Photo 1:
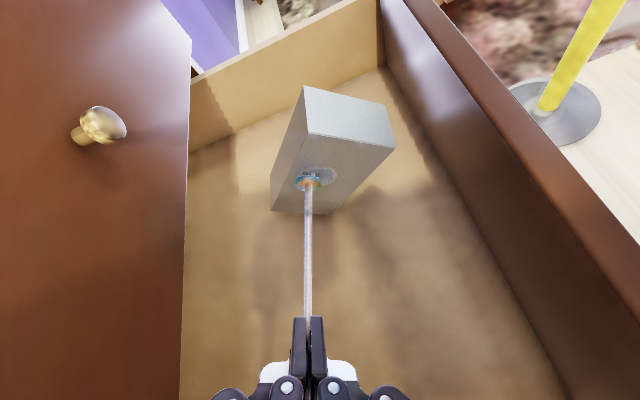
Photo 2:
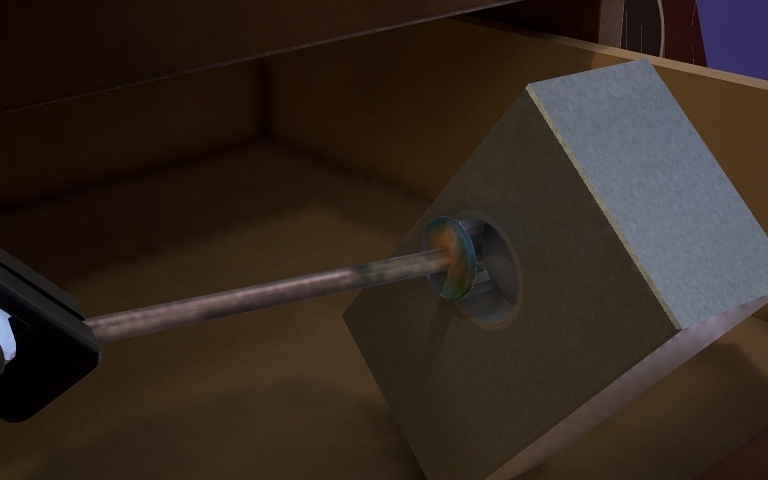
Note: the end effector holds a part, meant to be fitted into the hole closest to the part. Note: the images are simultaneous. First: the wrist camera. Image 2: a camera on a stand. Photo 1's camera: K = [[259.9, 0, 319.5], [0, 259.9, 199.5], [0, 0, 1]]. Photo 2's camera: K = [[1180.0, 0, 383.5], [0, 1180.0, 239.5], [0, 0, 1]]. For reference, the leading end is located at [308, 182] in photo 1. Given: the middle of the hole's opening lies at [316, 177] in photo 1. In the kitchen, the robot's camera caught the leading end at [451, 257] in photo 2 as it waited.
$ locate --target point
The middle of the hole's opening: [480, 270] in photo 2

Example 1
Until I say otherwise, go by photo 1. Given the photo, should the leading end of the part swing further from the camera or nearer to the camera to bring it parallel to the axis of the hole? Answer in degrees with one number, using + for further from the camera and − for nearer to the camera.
-2

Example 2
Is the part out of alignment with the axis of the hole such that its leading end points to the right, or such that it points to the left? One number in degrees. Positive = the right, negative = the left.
5

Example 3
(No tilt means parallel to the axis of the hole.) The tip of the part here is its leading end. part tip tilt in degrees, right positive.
5
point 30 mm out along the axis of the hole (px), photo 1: [321, 217]
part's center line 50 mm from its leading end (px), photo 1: [308, 253]
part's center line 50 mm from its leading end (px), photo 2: [251, 298]
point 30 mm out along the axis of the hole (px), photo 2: [371, 306]
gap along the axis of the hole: 3.5 mm
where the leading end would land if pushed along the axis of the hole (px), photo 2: [463, 254]
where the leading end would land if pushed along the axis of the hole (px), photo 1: [308, 178]
